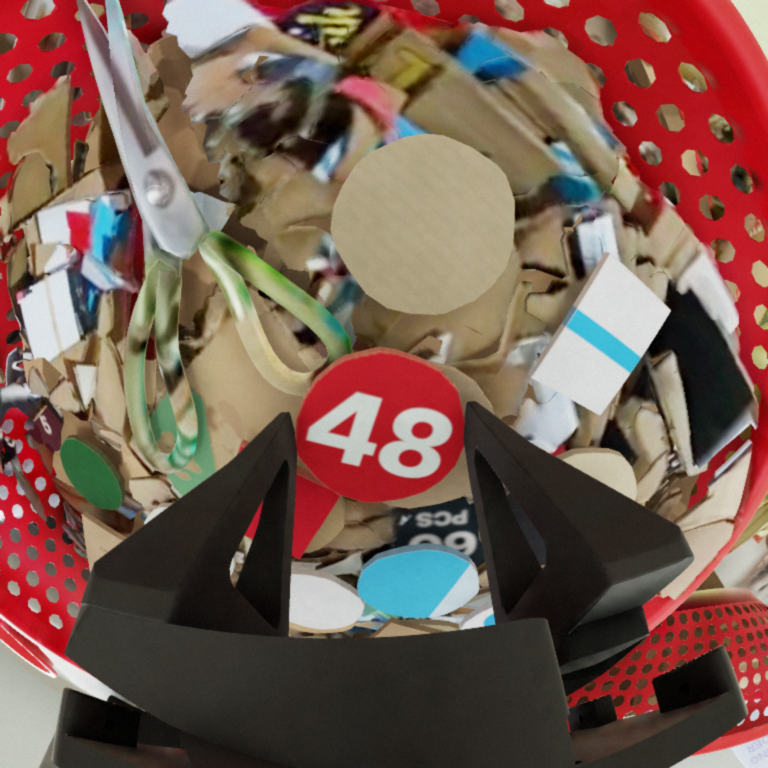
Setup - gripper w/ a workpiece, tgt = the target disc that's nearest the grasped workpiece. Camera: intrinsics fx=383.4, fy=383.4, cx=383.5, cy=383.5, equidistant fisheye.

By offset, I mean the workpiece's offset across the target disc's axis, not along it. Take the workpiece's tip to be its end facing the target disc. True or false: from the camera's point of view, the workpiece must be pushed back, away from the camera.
True
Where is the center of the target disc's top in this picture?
(417, 444)
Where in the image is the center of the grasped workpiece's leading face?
(379, 430)
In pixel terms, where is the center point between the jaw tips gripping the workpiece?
(379, 422)
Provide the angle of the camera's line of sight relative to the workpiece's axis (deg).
31.9 degrees
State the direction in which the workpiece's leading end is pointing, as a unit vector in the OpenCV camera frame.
[-0.05, -0.42, 0.91]
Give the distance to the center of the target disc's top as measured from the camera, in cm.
13.4 cm
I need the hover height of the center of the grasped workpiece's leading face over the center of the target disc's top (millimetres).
5.9 mm
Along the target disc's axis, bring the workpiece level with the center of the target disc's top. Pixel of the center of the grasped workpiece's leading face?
(380, 421)
